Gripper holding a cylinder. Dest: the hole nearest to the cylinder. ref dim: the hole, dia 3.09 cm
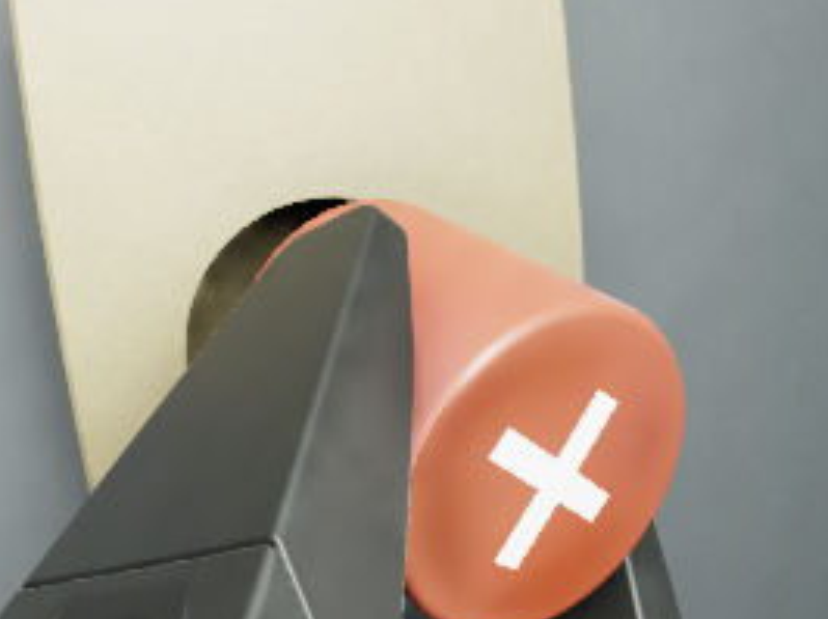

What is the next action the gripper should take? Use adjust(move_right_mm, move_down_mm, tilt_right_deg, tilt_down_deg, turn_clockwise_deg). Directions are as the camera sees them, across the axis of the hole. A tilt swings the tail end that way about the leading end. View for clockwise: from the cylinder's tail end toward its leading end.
adjust(-1.6, 1.8, -12, -9, 0)
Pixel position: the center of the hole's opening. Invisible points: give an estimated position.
(330, 343)
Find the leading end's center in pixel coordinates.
(360, 336)
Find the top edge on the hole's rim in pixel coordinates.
(330, 196)
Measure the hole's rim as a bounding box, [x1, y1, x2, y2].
[185, 197, 464, 480]
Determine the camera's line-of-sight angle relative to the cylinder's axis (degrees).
37
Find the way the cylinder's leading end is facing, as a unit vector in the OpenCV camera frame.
[-0.48, -0.36, 0.80]
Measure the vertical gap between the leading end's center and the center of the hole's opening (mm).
5.3
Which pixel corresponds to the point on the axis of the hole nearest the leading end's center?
(344, 355)
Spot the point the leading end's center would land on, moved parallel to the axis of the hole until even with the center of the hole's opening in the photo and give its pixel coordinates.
(345, 326)
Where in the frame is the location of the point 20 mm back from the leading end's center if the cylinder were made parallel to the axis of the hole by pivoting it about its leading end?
(433, 387)
